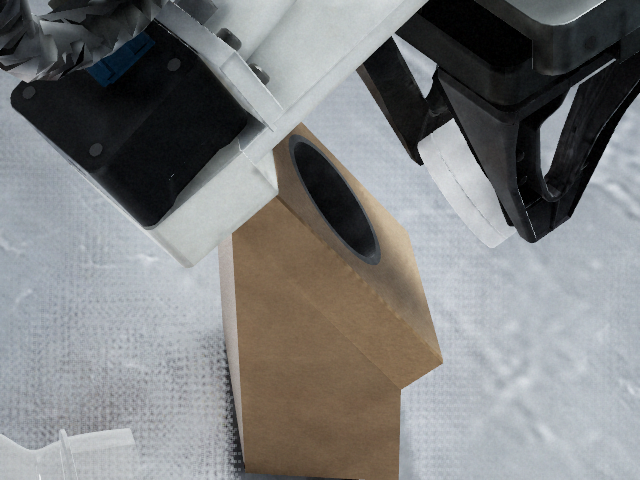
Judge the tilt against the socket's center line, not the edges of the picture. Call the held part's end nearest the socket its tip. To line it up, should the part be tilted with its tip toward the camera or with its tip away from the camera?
Tilt it 5° with its tip away from the camera.

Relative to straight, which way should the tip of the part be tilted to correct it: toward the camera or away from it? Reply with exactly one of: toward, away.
away

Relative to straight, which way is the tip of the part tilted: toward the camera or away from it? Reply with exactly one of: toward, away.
toward

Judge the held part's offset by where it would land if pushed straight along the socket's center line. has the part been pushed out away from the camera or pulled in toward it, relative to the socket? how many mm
pulled in toward the camera, 8 mm

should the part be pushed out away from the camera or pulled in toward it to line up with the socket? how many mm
pushed out away from the camera, 8 mm

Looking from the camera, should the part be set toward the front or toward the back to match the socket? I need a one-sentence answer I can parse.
It should be set toward the back.

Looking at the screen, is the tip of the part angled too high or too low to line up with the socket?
Too low

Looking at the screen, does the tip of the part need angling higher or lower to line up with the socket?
Higher

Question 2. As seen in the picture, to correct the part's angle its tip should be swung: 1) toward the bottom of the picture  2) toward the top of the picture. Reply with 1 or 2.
2

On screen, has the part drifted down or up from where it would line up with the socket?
Down

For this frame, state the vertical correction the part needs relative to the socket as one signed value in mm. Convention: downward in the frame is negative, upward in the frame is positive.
+15 mm
